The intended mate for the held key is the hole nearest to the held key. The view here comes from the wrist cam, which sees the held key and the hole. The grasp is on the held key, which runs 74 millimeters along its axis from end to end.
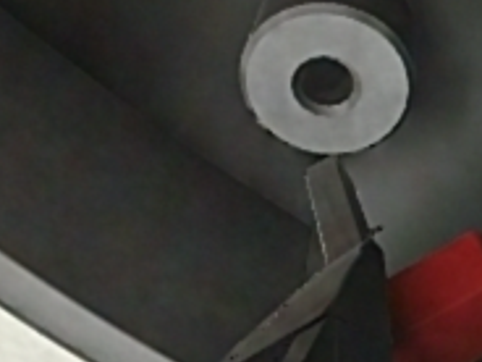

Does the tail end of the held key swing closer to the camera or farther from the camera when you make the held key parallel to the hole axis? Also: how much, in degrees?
Farther, 12.7°
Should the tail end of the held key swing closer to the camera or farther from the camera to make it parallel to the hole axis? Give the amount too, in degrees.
Farther, 12.7°
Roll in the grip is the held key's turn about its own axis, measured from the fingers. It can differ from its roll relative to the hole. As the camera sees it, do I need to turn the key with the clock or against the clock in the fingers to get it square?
against
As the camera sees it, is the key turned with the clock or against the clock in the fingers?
with
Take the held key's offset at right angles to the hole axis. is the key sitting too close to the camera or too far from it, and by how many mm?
too far from the camera, 7.2 mm
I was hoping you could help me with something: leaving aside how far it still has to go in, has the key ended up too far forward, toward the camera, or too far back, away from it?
back
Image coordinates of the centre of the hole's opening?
(326, 86)
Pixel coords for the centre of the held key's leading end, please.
(327, 174)
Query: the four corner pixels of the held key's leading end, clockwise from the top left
(303, 168), (334, 151), (351, 179), (321, 195)
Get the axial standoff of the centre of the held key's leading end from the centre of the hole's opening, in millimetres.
26.1 mm
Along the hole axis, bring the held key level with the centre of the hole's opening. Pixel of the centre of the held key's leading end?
(336, 113)
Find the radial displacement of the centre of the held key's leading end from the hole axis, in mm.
8.1 mm
